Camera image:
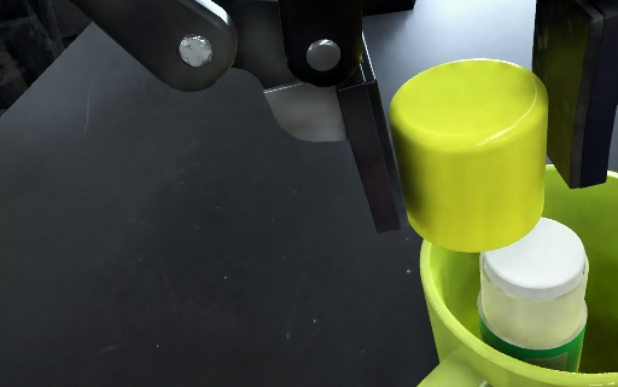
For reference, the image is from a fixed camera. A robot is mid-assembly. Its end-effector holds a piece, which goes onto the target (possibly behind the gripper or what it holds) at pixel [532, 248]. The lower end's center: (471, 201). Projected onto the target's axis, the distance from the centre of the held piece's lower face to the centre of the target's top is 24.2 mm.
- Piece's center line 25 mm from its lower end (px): (465, 114)
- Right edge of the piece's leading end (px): (543, 201)
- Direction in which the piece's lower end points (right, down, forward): [0.26, 0.71, 0.65]
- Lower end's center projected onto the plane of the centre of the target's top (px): (476, 266)
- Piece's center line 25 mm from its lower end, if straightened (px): (465, 113)

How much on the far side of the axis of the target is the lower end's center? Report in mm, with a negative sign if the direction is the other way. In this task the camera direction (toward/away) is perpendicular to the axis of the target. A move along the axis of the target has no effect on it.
-6.8

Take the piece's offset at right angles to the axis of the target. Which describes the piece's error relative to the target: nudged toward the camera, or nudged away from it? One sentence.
It's nudged toward the camera.

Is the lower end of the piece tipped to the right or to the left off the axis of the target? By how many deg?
0 degrees

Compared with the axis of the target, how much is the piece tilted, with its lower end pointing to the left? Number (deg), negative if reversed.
0

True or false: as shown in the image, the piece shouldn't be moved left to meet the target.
True

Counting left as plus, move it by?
-13.9 mm
